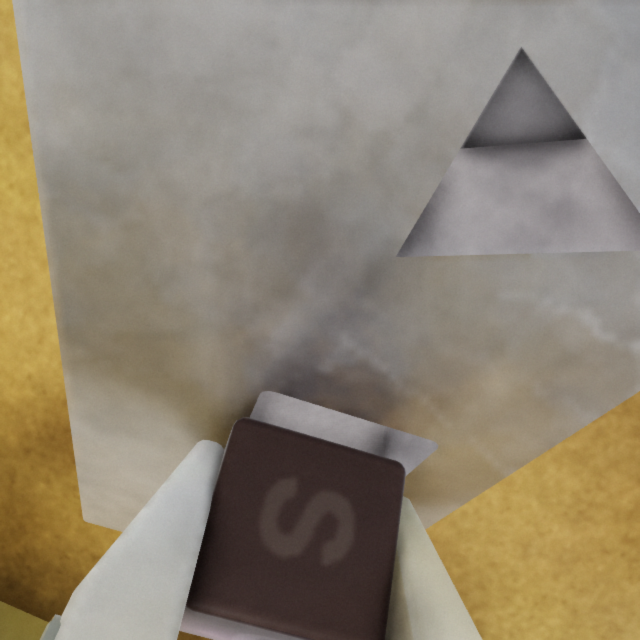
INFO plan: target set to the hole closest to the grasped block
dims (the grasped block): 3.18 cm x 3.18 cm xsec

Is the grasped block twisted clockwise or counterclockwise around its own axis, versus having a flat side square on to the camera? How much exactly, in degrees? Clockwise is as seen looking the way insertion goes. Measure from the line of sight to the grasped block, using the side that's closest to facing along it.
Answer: clockwise, 9°
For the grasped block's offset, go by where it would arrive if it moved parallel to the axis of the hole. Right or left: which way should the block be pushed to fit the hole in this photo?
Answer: It should be pushed to the right.
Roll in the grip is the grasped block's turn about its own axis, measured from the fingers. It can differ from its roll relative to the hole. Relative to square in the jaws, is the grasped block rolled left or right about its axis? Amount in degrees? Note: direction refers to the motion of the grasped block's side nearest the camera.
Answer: left, 1°
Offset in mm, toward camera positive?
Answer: -4.1 mm
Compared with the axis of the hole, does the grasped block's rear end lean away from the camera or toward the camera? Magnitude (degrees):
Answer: away, 1°
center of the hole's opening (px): (327, 450)
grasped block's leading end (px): (305, 465)
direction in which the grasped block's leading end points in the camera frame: [0.19, -0.81, 0.56]
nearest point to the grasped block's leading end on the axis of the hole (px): (325, 460)
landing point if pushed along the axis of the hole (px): (307, 455)
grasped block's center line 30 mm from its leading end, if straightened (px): (268, 630)
